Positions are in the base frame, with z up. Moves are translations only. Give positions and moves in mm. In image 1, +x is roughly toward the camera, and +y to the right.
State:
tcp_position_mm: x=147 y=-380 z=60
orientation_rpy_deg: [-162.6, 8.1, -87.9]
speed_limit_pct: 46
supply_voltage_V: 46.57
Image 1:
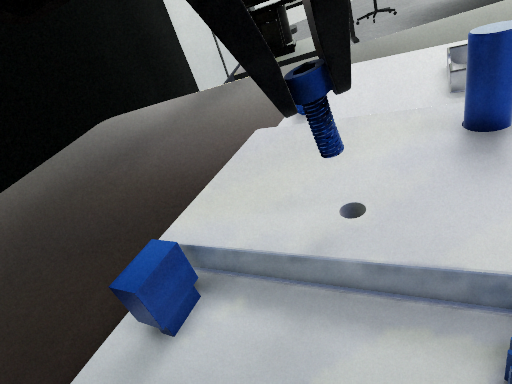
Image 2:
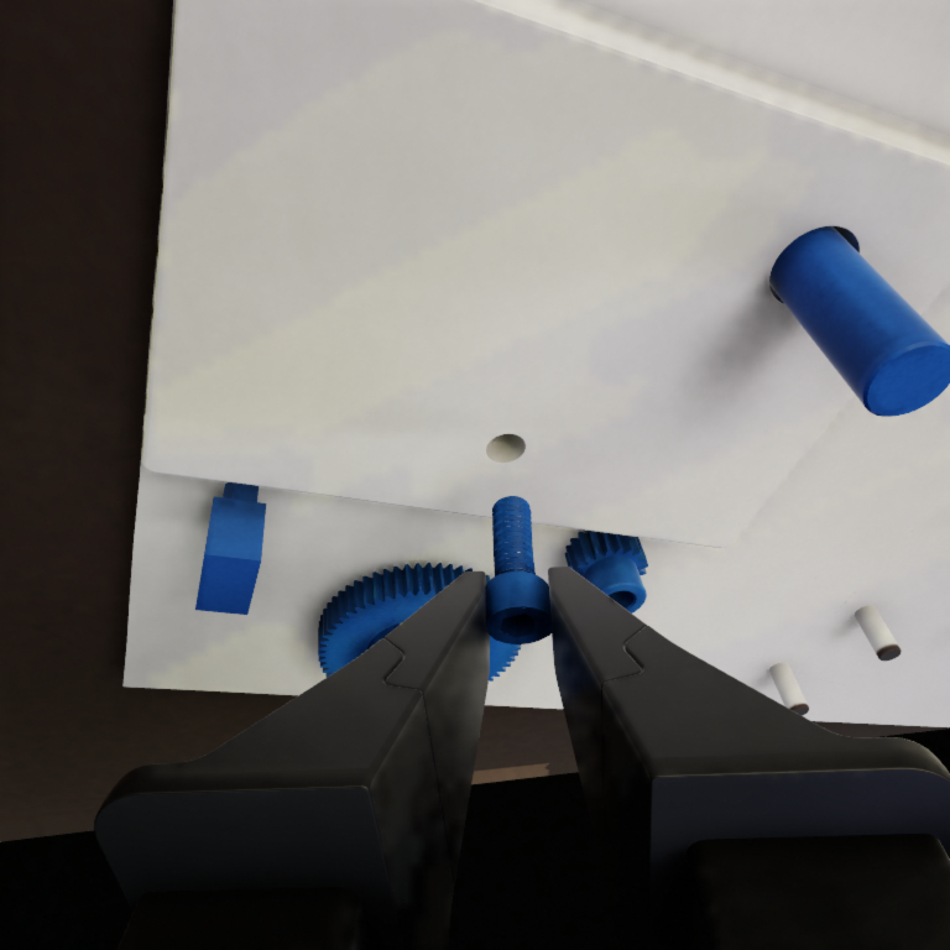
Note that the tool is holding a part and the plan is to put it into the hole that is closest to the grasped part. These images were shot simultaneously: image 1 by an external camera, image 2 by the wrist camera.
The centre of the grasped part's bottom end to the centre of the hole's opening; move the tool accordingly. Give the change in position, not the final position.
x=4 y=2 z=-22
